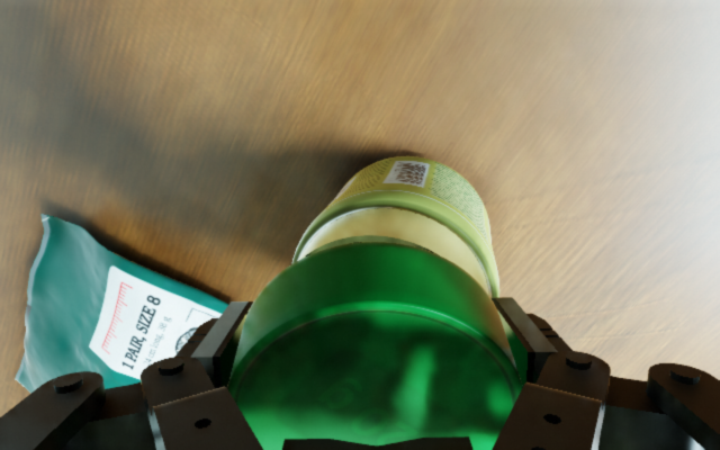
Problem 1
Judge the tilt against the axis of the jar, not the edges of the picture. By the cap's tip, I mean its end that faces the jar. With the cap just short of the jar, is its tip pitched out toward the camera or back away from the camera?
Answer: Out toward the camera
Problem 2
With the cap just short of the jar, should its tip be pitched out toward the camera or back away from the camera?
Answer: Back away from the camera
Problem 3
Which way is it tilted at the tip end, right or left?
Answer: left
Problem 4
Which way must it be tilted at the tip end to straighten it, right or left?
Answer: right
